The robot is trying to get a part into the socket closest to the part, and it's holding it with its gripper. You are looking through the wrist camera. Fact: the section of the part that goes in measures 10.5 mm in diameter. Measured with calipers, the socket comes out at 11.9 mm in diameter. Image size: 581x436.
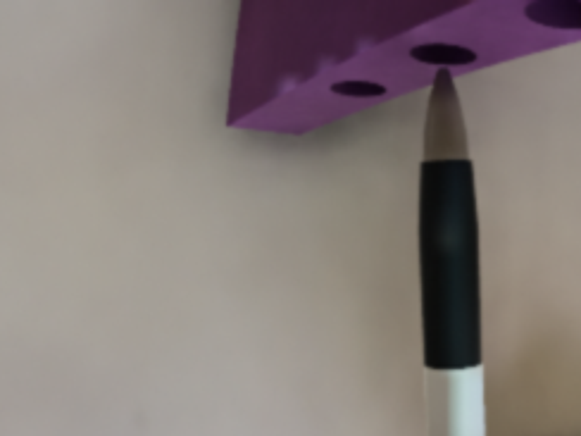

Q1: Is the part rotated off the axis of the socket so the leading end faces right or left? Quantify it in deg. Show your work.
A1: Leading end at (442, 67)
50 mm back along its center line: (452, 337)
If it were straight, that would be at (421, 341)
The difference has a component of 31.1 px right
At about 5.6 px/mm, that's 31.1 / 5.6 = 5.6 mm
Its back end leans asin(5.6 / 50) = 6° that way, so its leading end points left
Answer: left, 6 degrees

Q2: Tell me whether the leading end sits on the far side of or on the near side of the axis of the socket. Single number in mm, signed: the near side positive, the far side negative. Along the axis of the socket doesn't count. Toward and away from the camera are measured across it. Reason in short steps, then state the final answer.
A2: Leading end at (442, 67), socket at (443, 54)
Gap along the axis ≈ 3.7 mm
Pushed straight in, it lands at (444, 49)
Its miss has a component of 5.8 px to the near side
Scale that way ≈ 1.82 px/mm
Offset = 5.8 / 1.82 = 3.2 mm
Answer: 3.2

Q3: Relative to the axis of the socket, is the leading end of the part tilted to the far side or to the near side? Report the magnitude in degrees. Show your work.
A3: If it were straight, the part would be seen about 71° from end-on
It's seen about 79° from end-on
Its back end leans 79 - 71 = 8° to the far side, so its leading end points to the near side
Answer: near side, 8 degrees
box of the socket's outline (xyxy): [409, 43, 476, 65]
